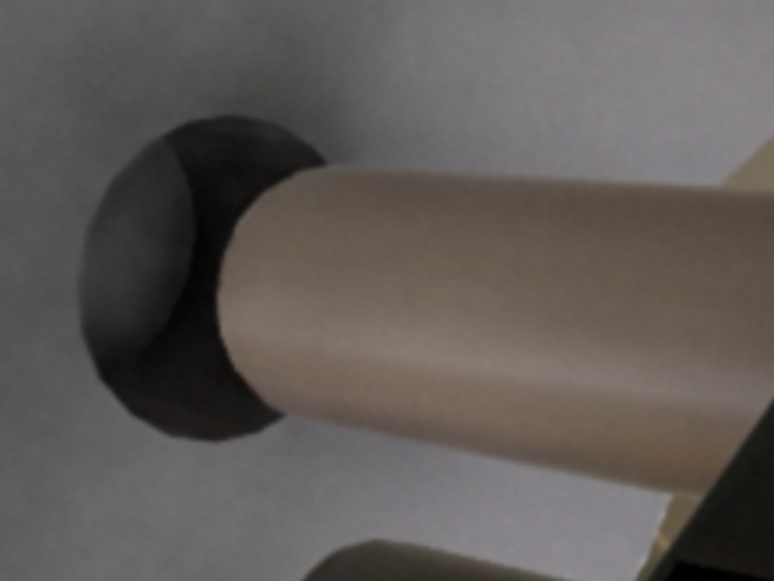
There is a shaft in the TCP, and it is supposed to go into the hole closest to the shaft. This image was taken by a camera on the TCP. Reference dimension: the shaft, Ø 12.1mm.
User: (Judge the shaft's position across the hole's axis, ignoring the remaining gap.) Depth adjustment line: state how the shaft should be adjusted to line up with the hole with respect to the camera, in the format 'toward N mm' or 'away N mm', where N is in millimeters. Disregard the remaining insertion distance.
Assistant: toward 1.9 mm
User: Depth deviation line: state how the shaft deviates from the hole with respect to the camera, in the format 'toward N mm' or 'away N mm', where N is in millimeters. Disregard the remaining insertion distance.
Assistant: away 1.9 mm
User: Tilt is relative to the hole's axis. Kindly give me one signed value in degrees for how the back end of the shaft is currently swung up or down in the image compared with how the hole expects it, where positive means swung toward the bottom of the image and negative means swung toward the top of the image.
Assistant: -3.3°
